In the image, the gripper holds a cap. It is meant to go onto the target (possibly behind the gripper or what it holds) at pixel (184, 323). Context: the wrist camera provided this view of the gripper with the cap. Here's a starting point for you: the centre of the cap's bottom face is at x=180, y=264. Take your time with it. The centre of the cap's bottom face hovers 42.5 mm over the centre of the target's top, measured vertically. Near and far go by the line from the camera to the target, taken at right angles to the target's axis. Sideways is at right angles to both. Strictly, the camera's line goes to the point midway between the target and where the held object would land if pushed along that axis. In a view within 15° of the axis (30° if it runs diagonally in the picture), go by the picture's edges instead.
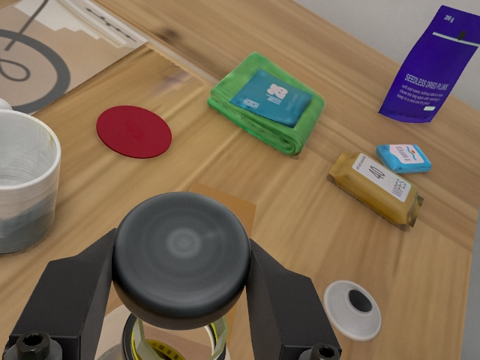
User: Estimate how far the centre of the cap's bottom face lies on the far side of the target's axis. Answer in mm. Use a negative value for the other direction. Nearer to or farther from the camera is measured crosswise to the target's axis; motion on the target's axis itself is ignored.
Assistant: -7
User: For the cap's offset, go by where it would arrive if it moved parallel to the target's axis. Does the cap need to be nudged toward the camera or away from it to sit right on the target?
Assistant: Away from it
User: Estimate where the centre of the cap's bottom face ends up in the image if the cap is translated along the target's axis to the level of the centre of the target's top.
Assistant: x=151, y=326
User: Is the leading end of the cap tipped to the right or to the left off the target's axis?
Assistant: right
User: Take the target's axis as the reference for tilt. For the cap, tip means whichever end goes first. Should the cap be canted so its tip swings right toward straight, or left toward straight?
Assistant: Left
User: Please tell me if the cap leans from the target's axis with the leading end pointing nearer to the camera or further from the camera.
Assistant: further
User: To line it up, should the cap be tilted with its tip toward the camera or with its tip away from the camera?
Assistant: Tilt it 9° with its tip toward the camera.
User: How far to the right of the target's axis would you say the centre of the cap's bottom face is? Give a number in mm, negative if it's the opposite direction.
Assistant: -11
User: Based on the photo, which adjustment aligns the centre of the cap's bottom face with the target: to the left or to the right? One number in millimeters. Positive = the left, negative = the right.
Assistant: -11
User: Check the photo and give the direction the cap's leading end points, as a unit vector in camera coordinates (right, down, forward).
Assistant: [-0.17, 0.61, 0.78]
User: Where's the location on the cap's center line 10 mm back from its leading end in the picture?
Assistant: x=183, y=248
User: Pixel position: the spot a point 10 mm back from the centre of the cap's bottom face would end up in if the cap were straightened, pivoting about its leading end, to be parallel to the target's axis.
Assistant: x=189, y=246
